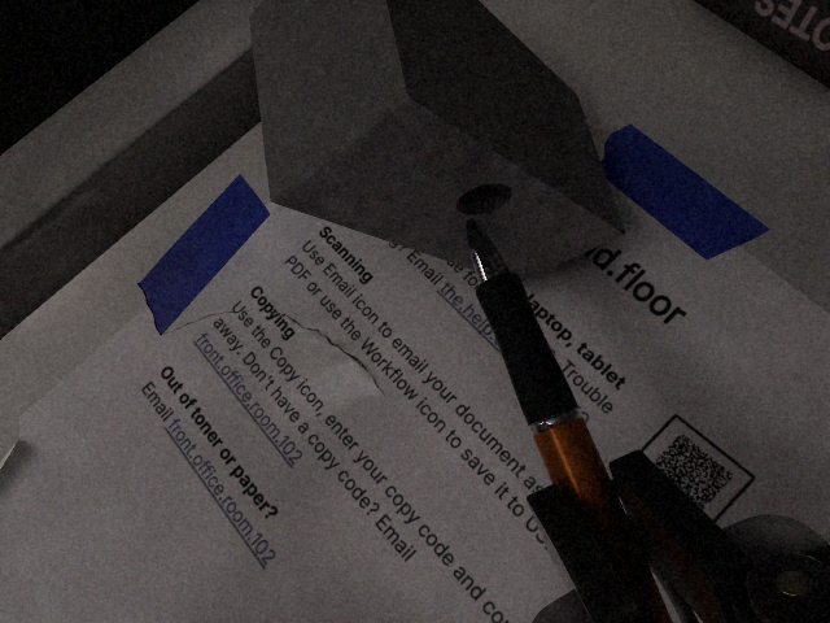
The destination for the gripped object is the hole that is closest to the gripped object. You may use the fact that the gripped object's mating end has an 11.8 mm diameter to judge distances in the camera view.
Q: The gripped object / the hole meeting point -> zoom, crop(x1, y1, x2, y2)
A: crop(360, 100, 590, 330)
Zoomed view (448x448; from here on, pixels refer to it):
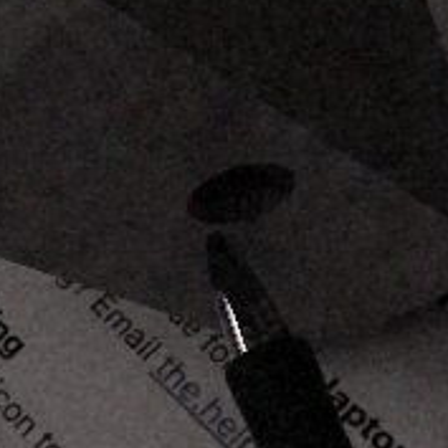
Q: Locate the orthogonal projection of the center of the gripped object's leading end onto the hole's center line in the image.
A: (245, 210)
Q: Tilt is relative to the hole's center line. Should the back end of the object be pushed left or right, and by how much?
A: Left, 8.2°
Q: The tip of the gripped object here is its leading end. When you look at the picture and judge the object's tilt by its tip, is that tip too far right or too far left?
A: The tip is too far left.
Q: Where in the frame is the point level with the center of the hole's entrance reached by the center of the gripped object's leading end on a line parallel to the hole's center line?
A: (210, 221)
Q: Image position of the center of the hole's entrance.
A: (241, 195)
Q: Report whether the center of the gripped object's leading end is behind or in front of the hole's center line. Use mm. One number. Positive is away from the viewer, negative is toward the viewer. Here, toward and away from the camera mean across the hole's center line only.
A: 4.6
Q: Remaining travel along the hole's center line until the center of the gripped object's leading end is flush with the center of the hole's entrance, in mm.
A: 2.3 mm
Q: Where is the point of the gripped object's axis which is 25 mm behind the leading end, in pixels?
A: (285, 404)
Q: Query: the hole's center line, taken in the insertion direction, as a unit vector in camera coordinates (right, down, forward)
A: [-0.18, -0.92, 0.33]
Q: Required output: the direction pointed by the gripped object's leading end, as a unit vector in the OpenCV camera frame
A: [-0.33, -0.89, 0.31]
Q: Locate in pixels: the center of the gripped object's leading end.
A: (214, 236)
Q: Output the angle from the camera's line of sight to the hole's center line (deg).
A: 61.3 degrees
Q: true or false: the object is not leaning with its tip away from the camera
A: true
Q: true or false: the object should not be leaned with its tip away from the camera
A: false
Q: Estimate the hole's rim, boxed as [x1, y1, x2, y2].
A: [186, 163, 295, 224]
